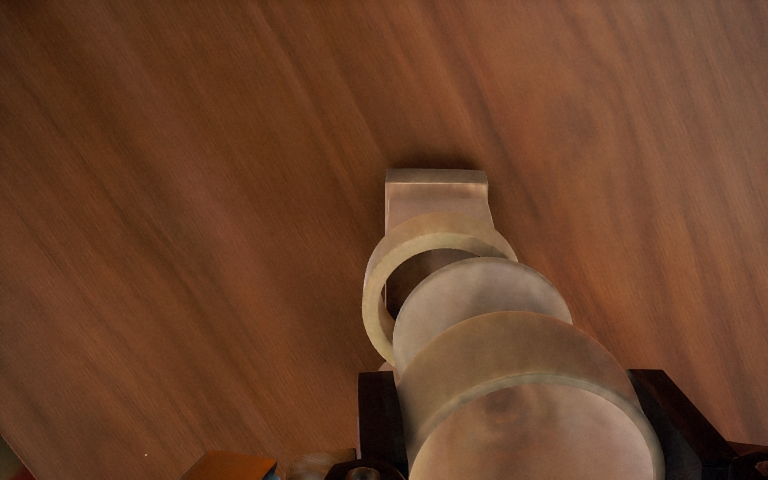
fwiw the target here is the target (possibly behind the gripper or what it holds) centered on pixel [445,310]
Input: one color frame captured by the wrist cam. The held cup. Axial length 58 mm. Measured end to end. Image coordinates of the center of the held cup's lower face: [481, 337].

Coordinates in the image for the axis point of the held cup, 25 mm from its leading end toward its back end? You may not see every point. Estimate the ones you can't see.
[499, 393]
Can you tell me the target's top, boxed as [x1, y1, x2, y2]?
[362, 232, 529, 382]
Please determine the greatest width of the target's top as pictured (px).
168
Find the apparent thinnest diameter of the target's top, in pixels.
149
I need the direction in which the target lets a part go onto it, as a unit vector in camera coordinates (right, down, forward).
[0.03, -0.37, 0.93]
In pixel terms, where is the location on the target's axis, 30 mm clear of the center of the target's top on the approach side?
[450, 374]
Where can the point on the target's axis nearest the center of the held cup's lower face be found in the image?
[446, 328]
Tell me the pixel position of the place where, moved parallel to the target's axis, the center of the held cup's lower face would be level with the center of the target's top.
[478, 319]
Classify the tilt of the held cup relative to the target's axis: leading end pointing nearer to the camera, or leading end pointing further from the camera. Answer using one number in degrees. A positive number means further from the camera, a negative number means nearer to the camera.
1
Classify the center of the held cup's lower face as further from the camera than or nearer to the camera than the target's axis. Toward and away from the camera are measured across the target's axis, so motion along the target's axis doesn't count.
further
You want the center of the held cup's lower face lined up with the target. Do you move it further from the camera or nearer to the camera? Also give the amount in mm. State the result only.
3.4 mm nearer
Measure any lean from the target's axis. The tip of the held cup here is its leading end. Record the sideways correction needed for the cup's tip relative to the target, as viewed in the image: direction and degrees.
Right, 4°
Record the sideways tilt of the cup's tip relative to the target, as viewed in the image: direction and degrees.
Left, 4°
